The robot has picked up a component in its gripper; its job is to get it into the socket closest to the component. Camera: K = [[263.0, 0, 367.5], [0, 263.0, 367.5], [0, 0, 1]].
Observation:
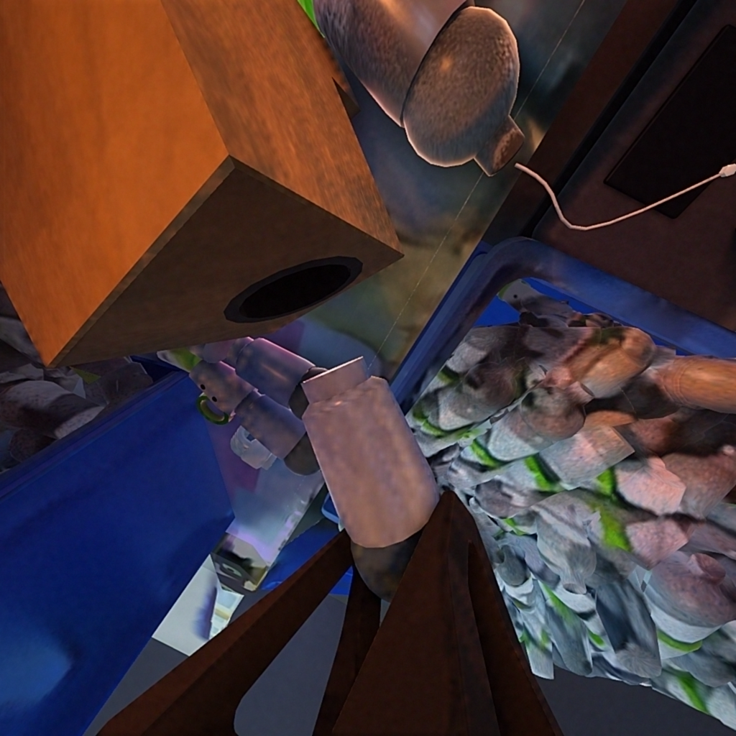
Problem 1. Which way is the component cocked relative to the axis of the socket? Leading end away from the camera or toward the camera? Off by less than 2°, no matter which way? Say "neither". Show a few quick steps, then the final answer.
Leading end at [332, 369]
50 mm back along its center line: [391, 504]
If it were straight, that would be at [391, 504]
The difference has a component of 0.3 px away from the camera
At about 1.67 px/mm, that's 0.3 / 1.67 = 0.2 mm
Its back end leans asin(0.2 / 50) = 0° that way
=> neither
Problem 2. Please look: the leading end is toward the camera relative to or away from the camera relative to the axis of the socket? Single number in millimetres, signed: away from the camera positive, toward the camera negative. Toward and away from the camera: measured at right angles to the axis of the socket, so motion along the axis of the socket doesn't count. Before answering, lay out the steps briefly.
Leading end at [332, 369], socket at [298, 294]
Gap along the axis ≈ 24.8 mm
Pushed straight in, it lands at [301, 299]
Its miss has a component of 6.0 px away from the camera
Scale that way ≈ 0.91 px/mm
Offset = 6.0 / 0.91 = 6.6 mm
=> 6.6
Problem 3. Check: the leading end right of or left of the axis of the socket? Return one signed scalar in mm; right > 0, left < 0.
0.2
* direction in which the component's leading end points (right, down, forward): [-0.39, -0.92, -0.07]
